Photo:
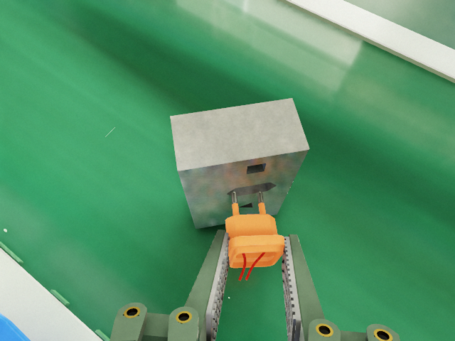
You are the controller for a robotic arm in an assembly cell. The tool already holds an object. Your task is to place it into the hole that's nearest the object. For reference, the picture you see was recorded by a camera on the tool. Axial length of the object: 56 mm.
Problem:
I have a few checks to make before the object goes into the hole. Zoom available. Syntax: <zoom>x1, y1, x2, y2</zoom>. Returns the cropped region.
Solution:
<zoom>170, 160, 330, 320</zoom>
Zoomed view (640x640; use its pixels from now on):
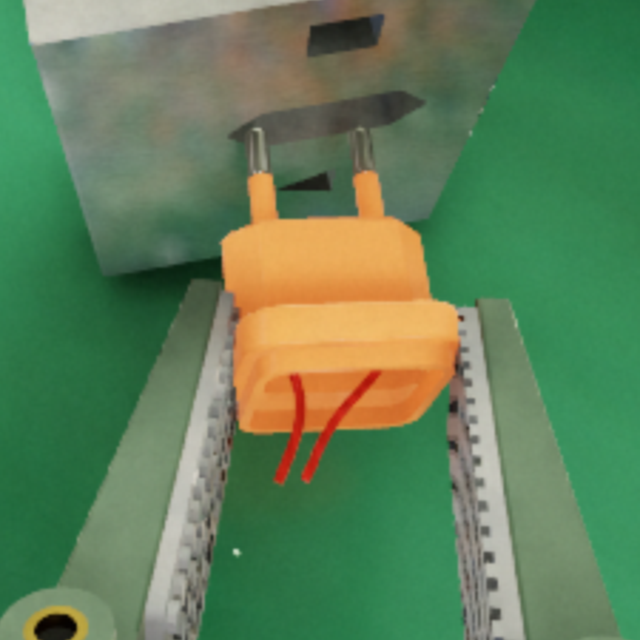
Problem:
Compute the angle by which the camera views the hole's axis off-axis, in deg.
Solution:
70
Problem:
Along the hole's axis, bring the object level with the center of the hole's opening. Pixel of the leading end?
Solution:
x=304, y=117
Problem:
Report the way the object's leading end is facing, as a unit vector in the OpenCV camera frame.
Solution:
[-0.08, -0.83, 0.55]
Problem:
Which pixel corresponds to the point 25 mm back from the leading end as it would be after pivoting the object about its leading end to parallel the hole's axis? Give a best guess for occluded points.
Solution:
x=340, y=273
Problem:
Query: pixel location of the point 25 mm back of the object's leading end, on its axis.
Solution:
x=325, y=268
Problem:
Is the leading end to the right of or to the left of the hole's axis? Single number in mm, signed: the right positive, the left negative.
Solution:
-3.7
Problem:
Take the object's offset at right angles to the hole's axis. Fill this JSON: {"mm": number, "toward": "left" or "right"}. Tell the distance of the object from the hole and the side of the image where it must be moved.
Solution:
{"mm": 3.7, "toward": "right"}
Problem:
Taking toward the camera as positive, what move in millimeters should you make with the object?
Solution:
-3.5 mm
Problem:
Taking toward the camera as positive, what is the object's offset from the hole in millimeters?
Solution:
3.5 mm
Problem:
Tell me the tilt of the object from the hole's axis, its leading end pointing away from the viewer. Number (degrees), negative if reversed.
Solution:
9
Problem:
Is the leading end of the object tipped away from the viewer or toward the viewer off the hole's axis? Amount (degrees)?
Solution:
9° away
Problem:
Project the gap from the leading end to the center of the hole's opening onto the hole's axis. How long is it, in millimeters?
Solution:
2.3 mm
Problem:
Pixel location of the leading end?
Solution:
x=307, y=130
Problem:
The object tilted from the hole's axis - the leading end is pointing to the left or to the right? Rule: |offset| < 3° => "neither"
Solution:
right
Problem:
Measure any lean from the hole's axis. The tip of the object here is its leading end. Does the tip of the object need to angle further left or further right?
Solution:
Further left
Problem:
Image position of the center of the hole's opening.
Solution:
x=327, y=119
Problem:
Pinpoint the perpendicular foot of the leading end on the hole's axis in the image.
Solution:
x=330, y=132
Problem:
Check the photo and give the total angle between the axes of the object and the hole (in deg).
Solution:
10
